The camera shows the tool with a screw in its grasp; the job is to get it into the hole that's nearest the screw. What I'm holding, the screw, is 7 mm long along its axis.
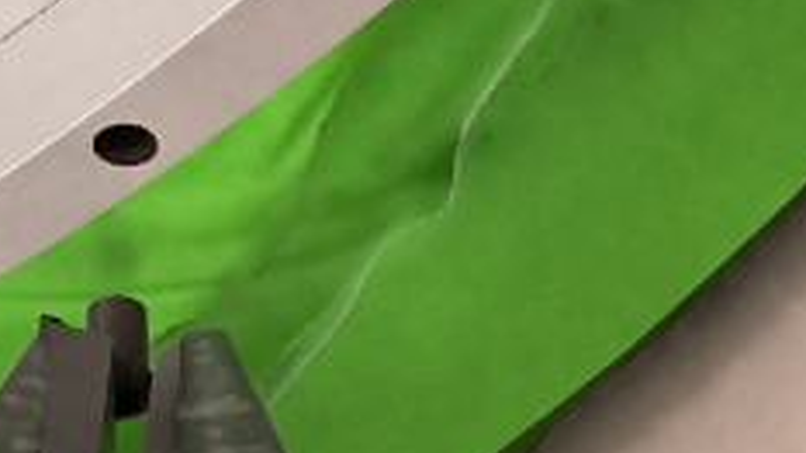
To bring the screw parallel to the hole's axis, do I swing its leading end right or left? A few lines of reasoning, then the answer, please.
Leading end at x=116, y=314
10 mm back along its center line: x=120, y=441
If it were straight, that would be at x=110, y=443
The difference has a component of 9.7 px right
At about 15.73 px/mm, that's 9.7 / 15.73 = 0.6 mm
Its back end leans asin(0.6 / 10) = 3° that way, so its leading end points left
Answer: Right
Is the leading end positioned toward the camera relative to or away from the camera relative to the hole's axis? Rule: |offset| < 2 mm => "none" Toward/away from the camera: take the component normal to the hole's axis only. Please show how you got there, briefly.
Leading end at x=116, y=314, hole at x=125, y=145
Gap along the axis ≈ 9.1 mm
Pushed straight in, it lands at x=121, y=207
Its miss has a component of 62.5 px away from the camera
Scale that way ≈ 9.43 px/mm
Offset = 62.5 / 9.43 = 6.6 mm
Answer: Away
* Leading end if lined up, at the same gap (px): x=120, y=252
